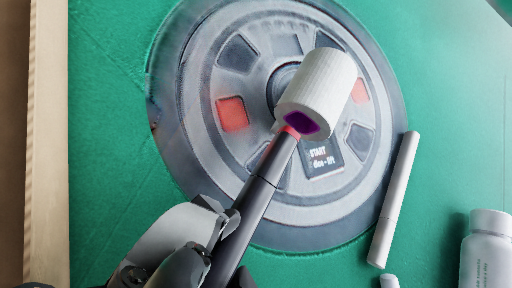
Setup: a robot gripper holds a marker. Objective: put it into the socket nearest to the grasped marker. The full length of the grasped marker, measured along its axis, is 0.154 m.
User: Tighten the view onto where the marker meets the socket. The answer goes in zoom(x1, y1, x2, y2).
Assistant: zoom(240, 70, 370, 200)
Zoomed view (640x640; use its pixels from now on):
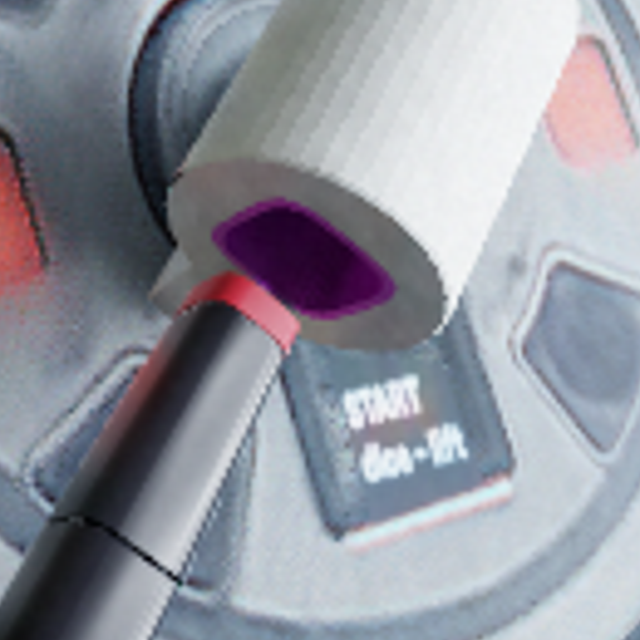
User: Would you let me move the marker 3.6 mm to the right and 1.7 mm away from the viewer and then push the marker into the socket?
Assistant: Not yet. Tilt the marker's rear end 2° away from the viewer, pivoting on its leading end. Then make that move, and push it straight in.
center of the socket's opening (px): (300, 262)
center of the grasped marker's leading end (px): (246, 304)
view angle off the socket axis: 59°
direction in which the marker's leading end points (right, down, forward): [0.47, -0.79, 0.40]
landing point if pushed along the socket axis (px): (278, 244)
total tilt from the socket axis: 2°
